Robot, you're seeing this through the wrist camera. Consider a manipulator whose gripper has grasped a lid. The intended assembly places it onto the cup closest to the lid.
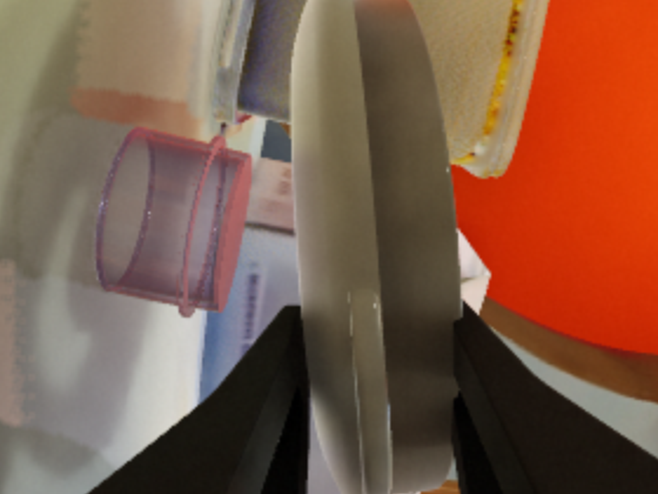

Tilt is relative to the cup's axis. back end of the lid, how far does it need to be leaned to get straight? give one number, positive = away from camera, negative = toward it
+3°
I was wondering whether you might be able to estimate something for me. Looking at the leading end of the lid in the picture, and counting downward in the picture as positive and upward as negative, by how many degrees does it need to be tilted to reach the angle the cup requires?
-14°
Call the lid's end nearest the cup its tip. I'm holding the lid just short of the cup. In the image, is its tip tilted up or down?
Down
